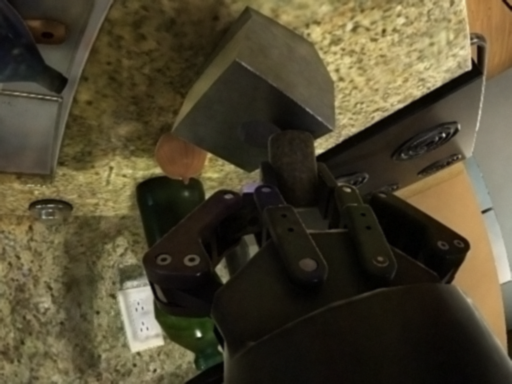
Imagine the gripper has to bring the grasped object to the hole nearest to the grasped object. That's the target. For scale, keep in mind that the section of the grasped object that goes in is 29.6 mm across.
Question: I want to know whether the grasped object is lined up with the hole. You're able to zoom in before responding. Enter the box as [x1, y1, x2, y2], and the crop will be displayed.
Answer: [150, 40, 360, 250]
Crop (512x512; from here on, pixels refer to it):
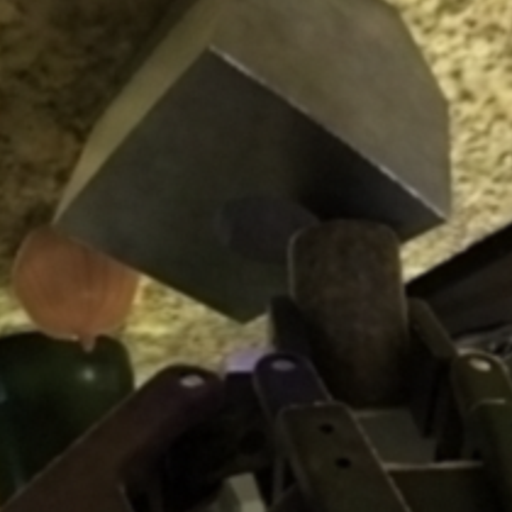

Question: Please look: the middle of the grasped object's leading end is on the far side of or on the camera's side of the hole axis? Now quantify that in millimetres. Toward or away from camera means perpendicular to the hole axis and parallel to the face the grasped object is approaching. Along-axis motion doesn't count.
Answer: Camera's side, 10.1 mm

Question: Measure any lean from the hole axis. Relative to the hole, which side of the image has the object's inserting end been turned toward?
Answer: Left

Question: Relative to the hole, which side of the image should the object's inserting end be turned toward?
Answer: Right

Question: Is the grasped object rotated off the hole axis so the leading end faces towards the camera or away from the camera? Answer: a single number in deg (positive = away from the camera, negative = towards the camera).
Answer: -16.0

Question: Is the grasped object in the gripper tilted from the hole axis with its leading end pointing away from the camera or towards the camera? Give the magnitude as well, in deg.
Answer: Towards, 16.0 degrees

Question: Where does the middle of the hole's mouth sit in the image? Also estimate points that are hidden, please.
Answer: (269, 232)

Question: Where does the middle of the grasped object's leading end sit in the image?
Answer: (342, 234)

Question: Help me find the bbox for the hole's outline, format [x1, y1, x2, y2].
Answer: [212, 195, 326, 264]

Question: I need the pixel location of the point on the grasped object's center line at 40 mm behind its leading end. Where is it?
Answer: (352, 383)

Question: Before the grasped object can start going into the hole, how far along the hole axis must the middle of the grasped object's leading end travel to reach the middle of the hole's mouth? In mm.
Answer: 4.2 mm

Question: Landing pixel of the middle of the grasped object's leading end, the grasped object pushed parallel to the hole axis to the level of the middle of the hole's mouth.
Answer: (343, 222)

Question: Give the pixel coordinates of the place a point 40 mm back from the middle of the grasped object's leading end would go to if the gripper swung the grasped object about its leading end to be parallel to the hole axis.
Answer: (325, 368)
